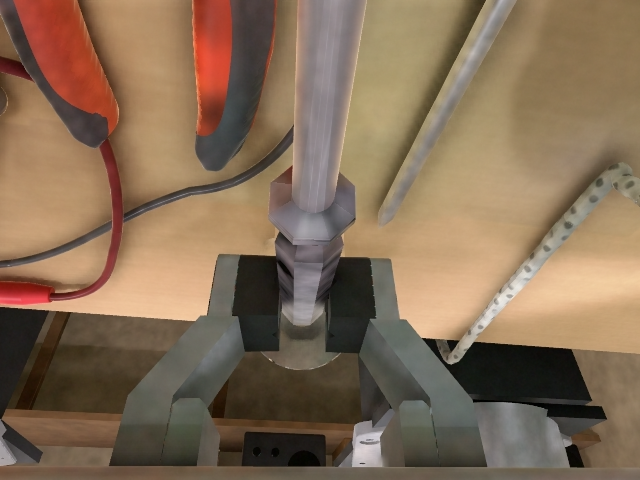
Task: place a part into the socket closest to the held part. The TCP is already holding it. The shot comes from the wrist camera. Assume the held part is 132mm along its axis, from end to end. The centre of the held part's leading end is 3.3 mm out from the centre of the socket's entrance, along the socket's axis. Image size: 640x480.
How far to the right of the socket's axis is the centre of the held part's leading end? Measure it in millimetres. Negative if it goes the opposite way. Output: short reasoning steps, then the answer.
Leading end at (302, 310), socket at (302, 312)
Gap along the axis ≈ 3.3 mm
Pushed straight in, it lands at (301, 311)
Its miss has a component of 0.2 px to the left
Scale that way ≈ 3.31 px/mm
Offset = 0.2 / 3.31 = 0.1 mm
So: -0.1

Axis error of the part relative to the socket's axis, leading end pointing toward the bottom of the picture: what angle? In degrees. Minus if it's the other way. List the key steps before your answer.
Leading end at (302, 310)
50 mm back along its center line: (307, 254)
If it were straight, that would be at (304, 283)
The difference has a component of 30.1 px toward the top of the picture
At about 5.32 px/mm, that's 30.1 / 5.32 = 5.7 mm
Its rear end leans asin(5.7 / 50) = 7° that way, so its leading end points toward the bottom of the picture
So: 7

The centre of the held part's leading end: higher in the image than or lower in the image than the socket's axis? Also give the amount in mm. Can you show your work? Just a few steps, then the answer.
Leading end at (302, 310), socket at (302, 312)
Gap along the axis ≈ 3.3 mm
Pushed straight in, it lands at (301, 311)
Its miss has a component of 1.3 px toward the top of the picture
Scale that way ≈ 3.34 px/mm
Offset = 1.3 / 3.34 = 0.4 mm
So: Higher, 0.4 mm

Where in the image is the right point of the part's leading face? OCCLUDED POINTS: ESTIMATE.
(318, 310)

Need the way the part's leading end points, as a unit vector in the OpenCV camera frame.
[-0.06, 0.36, 0.93]

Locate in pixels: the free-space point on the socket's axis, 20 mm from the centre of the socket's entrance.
(302, 305)

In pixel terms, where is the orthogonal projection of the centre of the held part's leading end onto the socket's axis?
(302, 311)
